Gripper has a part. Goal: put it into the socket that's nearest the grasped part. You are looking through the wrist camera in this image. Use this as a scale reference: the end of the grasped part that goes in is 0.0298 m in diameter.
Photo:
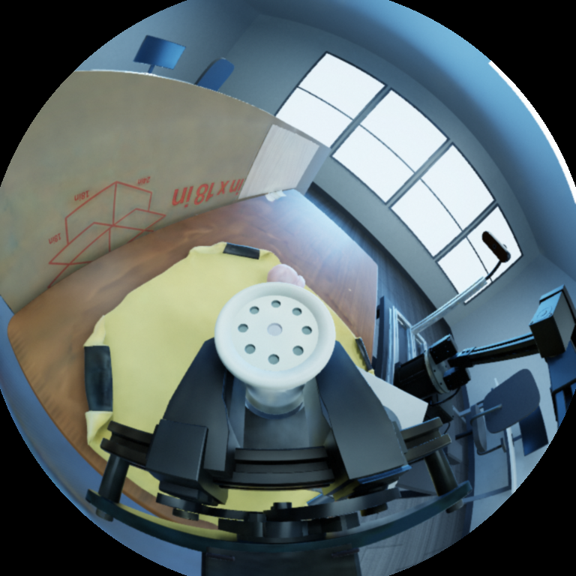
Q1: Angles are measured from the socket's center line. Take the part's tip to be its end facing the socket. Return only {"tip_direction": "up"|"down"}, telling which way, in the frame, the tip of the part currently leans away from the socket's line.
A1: {"tip_direction": "down"}
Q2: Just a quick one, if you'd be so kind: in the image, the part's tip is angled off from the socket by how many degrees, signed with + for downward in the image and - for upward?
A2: +2.1°
